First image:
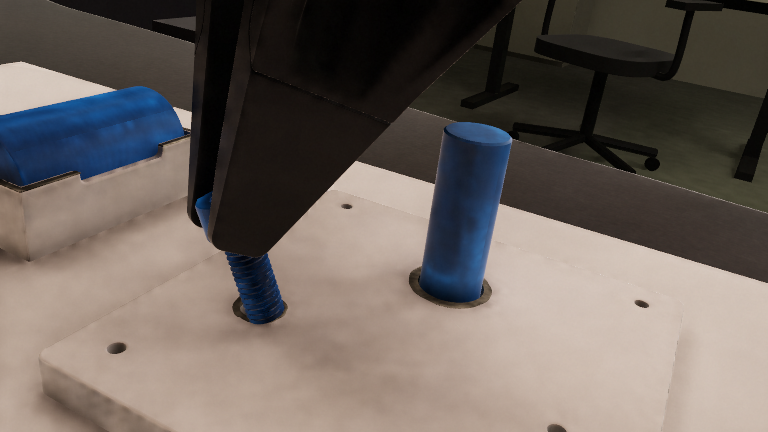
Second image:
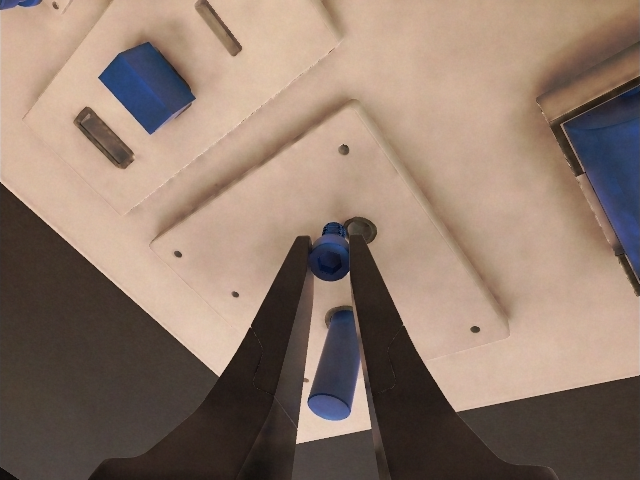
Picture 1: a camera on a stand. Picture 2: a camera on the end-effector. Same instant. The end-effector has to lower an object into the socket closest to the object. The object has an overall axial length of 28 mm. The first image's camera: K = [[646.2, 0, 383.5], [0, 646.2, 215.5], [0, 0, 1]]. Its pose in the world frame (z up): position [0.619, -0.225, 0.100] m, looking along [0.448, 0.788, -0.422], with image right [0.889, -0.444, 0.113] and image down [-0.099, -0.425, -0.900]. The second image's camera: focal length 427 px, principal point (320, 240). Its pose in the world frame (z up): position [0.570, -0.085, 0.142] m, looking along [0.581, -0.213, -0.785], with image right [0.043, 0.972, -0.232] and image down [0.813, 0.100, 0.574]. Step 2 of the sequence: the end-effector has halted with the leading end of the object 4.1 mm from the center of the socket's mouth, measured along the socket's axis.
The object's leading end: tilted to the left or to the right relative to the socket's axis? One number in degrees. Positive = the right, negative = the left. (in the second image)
-4.9
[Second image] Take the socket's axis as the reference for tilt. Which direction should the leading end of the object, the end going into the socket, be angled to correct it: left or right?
right
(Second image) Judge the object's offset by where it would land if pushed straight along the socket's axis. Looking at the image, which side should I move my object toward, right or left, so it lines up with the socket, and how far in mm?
Right, 8.5 mm
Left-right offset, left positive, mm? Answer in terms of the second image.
8.5 mm
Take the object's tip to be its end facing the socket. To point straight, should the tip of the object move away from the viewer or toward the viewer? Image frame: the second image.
toward
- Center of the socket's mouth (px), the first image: (260, 307)
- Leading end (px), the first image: (266, 313)
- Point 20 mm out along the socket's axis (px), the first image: (263, 229)
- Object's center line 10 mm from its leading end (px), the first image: (252, 273)
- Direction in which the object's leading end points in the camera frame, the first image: [0.21, 0.89, 0.40]
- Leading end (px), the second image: (334, 232)
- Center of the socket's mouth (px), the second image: (359, 231)
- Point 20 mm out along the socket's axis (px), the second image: (349, 265)
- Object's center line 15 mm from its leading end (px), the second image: (332, 247)
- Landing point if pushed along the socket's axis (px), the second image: (336, 226)
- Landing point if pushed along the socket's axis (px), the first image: (265, 329)
